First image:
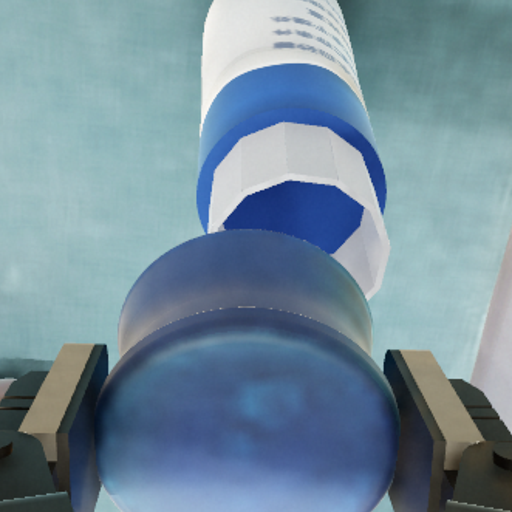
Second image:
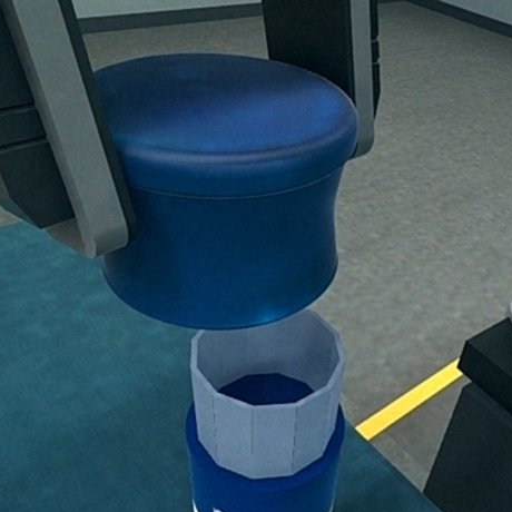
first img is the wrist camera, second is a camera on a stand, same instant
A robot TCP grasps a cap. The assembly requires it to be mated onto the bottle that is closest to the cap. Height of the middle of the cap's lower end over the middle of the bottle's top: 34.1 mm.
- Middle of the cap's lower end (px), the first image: (245, 340)
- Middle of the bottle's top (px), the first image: (297, 258)
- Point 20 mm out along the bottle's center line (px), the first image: (302, 308)
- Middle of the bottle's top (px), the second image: (268, 350)
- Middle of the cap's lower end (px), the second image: (224, 254)
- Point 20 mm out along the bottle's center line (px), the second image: (270, 289)
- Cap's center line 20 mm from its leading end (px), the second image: (219, 163)
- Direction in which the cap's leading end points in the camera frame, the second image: [-0.10, 0.75, 0.66]
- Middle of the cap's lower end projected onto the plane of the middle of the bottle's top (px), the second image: (229, 368)
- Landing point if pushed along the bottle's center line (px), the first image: (244, 250)

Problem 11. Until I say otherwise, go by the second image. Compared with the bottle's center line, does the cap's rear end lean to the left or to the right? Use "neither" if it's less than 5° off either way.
neither

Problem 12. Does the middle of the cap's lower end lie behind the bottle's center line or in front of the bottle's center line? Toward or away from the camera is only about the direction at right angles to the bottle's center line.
In front

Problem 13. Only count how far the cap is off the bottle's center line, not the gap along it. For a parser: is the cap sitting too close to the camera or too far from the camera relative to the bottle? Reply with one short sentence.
It is too close to the camera.

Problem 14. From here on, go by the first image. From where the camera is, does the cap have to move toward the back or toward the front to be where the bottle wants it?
back

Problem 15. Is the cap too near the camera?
Yes
